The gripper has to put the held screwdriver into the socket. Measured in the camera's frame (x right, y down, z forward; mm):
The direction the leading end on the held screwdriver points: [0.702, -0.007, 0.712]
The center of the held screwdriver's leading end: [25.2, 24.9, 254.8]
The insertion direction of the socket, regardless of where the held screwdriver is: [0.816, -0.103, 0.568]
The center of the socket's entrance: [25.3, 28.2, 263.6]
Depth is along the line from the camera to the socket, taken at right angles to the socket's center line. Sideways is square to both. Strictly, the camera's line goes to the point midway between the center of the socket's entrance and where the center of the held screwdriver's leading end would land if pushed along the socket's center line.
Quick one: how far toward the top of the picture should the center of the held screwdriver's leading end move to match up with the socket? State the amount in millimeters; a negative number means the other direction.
-2.2
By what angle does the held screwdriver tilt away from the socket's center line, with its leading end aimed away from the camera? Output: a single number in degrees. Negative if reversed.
11.5
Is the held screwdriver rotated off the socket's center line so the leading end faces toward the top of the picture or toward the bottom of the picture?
Down
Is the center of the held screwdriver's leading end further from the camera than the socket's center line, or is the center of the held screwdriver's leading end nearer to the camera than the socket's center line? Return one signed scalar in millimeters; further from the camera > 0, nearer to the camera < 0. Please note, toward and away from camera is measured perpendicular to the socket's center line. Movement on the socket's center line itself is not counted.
-7.9
